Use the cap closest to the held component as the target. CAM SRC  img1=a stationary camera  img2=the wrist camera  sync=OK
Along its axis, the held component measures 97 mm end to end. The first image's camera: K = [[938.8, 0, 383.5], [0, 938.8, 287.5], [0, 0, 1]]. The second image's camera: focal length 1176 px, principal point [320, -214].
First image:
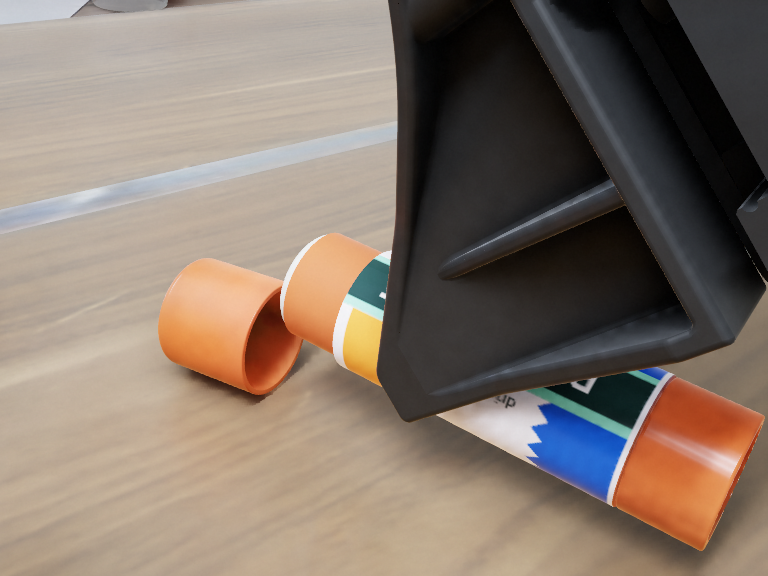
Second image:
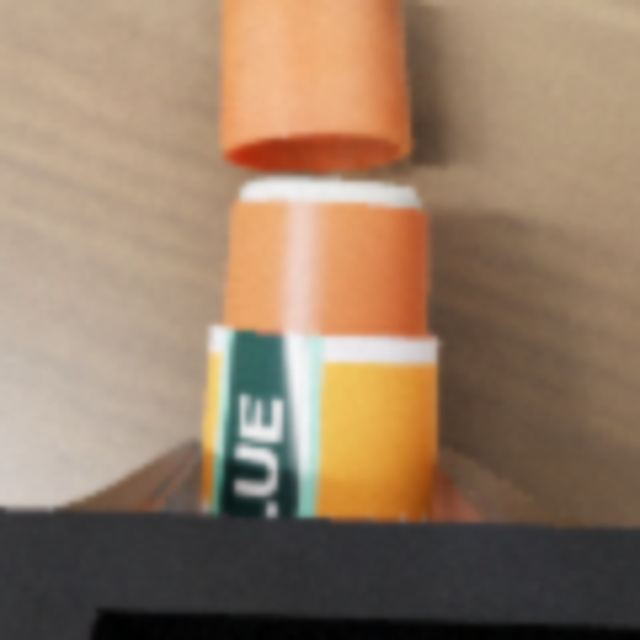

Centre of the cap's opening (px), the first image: [276, 339]
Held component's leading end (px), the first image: [309, 280]
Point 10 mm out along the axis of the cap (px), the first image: [312, 352]
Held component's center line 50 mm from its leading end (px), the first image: [504, 374]
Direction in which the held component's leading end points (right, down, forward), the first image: [-0.82, -0.38, 0.42]
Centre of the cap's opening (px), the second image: [316, 154]
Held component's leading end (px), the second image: [331, 187]
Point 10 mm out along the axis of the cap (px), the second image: [319, 228]
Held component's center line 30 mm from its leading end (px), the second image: [319, 456]
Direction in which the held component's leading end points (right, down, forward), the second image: [0.05, -0.92, 0.40]
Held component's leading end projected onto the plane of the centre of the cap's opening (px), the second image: [329, 127]
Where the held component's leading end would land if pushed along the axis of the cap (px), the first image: [281, 271]
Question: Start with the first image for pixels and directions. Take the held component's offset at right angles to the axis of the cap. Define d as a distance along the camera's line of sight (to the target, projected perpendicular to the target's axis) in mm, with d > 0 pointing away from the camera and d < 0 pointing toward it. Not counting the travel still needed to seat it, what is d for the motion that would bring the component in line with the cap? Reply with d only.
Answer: 8.2
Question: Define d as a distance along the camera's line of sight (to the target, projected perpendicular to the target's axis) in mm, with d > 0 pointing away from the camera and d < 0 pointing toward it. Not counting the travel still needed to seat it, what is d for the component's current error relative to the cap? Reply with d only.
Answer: -8.2
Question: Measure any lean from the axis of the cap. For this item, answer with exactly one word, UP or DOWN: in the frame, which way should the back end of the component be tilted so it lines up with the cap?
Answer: UP
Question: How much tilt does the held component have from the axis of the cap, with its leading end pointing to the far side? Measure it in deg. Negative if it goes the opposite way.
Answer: 1
